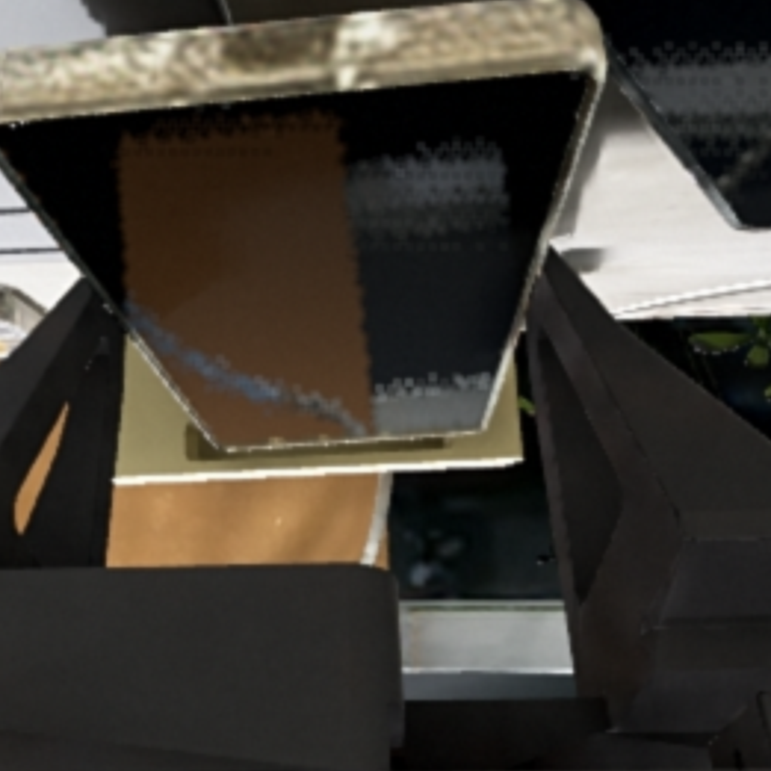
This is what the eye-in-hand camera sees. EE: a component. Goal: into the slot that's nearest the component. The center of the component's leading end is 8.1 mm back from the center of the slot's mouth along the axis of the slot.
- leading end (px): (349, 425)
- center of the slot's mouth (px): (318, 434)
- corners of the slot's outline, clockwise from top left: (184, 420), (451, 406), (454, 448), (185, 462)
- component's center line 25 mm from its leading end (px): (344, 400)
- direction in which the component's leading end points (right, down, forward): [0.08, 0.34, 0.94]
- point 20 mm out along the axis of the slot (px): (315, 428)
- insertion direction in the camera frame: [0.03, 0.18, 0.98]
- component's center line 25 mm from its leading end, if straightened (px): (349, 417)
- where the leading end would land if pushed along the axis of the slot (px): (349, 428)

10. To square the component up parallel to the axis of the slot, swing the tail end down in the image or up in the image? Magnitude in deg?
10° down

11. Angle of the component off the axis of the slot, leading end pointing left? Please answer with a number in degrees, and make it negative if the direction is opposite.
-3

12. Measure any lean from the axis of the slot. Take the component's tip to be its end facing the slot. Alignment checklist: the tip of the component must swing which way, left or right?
left
